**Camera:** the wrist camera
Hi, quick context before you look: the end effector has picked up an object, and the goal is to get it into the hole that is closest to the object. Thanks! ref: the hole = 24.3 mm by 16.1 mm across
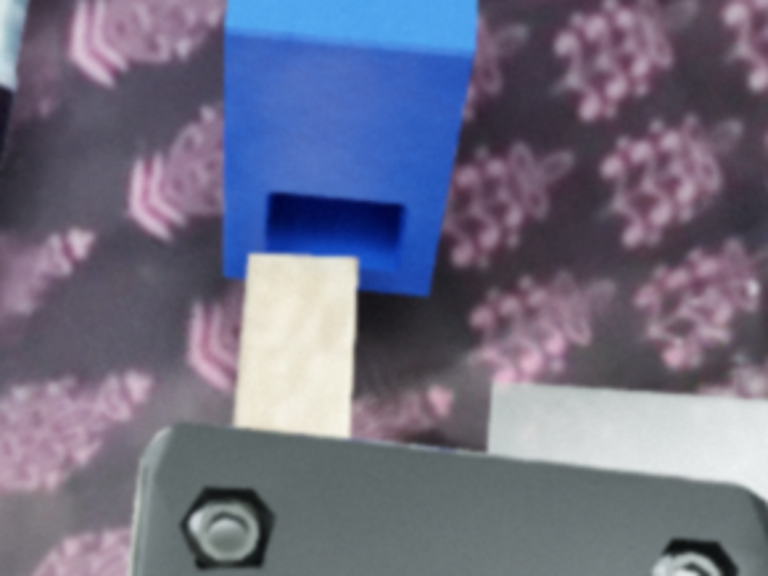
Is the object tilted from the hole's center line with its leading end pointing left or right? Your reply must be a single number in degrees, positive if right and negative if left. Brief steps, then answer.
Leading end at (303, 275)
20 mm back along its center line: (297, 364)
If it were straight, that would be at (294, 366)
The difference has a component of 2.2 px right
At about 5.78 px/mm, that's 2.2 / 5.78 = 0.4 mm
Its rear end leans asin(0.4 / 20) = 1° that way, so its leading end points left
So: -1
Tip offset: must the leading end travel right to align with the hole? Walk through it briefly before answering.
Leading end at (303, 275), hole at (334, 232)
Gap along the axis ≈ 2.9 mm
Pushed straight in, it lands at (304, 263)
Its miss has a component of 27.0 px left
Scale that way ≈ 5.66 px/mm
Offset = 27.0 / 5.66 = 4.8 mm
So: Yes
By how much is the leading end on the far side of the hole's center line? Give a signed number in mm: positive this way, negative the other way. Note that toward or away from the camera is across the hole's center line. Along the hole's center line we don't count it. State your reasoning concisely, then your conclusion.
Leading end at (303, 275), hole at (334, 232)
Gap along the axis ≈ 2.9 mm
Pushed straight in, it lands at (304, 263)
Its miss has a component of 33.1 px away from the camera
Scale that way ≈ 4.08 px/mm
Offset = 33.1 / 4.08 = 8.1 mm
So: 8.1
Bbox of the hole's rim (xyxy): [263, 191, 409, 271]
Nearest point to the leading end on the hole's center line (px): (333, 245)
